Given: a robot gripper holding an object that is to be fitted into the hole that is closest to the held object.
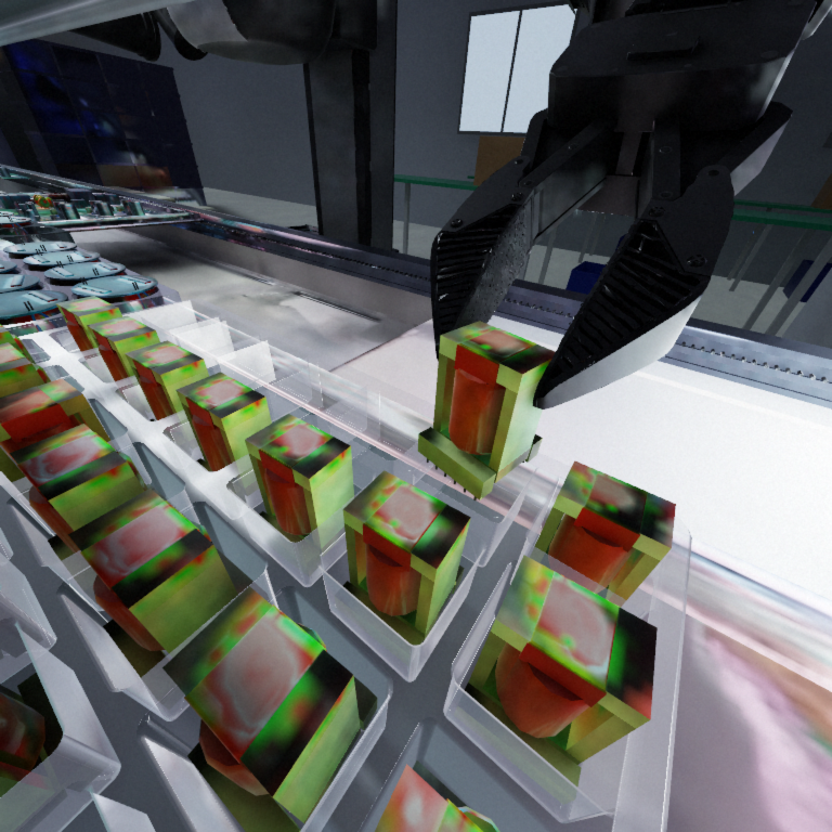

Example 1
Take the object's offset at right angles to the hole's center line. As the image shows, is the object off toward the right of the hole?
No
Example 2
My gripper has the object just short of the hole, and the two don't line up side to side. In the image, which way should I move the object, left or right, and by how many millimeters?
Right, 1 mm
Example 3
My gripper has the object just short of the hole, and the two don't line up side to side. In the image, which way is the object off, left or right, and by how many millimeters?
Left, 1 mm
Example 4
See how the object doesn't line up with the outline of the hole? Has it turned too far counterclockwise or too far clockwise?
clockwise
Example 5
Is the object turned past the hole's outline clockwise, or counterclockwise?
clockwise
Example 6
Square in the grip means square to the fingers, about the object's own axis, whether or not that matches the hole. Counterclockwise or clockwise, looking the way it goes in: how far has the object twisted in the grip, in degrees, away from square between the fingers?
clockwise, 12 degrees
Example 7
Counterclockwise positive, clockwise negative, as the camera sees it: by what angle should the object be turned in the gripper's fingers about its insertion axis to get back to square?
12°
